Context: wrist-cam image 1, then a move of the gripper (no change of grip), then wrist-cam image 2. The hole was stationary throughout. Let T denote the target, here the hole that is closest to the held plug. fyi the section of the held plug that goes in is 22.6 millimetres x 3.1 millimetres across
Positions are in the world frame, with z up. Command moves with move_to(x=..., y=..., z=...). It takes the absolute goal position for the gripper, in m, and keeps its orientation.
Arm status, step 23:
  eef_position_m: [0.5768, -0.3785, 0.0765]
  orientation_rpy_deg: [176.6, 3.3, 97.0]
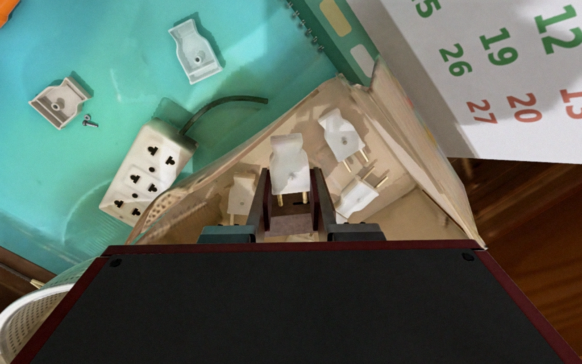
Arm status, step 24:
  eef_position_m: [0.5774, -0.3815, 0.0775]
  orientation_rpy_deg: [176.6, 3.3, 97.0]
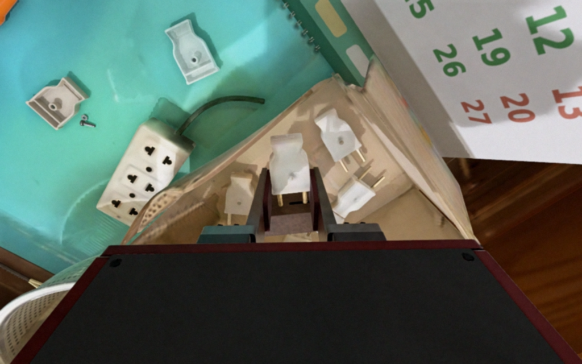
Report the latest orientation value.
[176.6, 3.3, 97.0]

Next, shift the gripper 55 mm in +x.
move_to(x=0.6324, y=-0.3815, z=0.0775)
